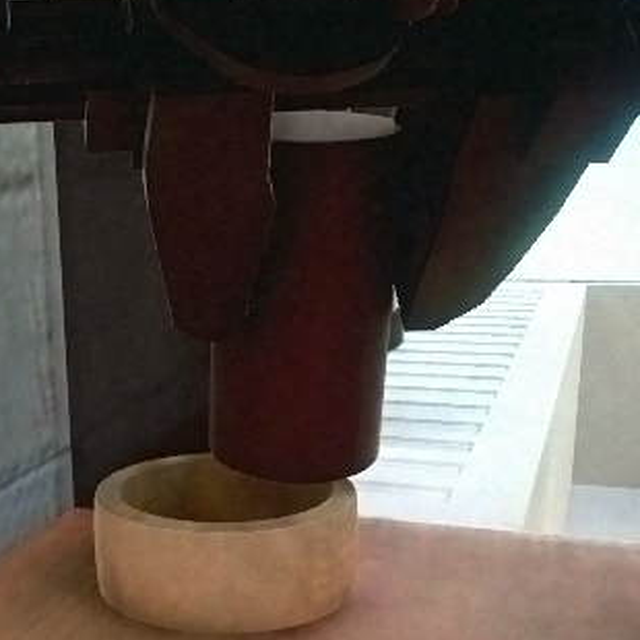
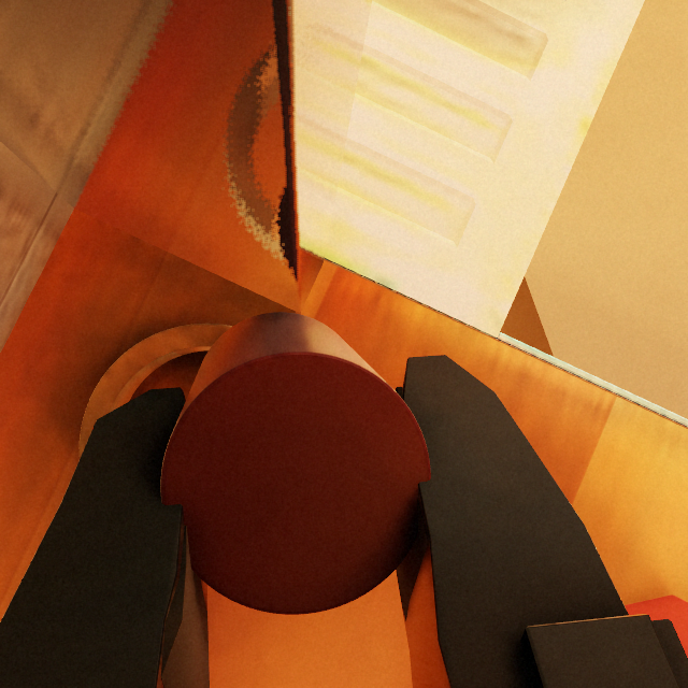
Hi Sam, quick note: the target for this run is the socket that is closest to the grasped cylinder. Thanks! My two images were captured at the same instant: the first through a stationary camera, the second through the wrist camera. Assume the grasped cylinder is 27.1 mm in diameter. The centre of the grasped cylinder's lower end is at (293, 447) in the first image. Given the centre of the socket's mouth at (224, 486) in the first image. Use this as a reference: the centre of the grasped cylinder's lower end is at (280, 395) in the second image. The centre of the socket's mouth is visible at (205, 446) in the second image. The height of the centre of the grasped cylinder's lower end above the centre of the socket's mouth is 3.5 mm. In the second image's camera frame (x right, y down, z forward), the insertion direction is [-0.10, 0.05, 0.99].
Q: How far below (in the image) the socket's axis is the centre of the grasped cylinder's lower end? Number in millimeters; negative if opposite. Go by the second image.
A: -8.4
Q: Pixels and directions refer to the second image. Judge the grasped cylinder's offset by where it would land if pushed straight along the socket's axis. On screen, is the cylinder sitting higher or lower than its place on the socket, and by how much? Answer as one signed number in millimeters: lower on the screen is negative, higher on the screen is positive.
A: +8.4 mm
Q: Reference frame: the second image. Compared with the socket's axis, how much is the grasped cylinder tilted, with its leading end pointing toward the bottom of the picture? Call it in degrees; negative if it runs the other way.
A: -9
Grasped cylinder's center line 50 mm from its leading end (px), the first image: (308, 130)
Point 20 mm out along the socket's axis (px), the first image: (222, 360)
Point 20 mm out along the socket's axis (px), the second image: (195, 457)
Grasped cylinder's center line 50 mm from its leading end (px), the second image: (298, 484)
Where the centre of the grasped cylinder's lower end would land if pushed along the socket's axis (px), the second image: (279, 395)
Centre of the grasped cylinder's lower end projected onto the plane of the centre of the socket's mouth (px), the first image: (293, 468)
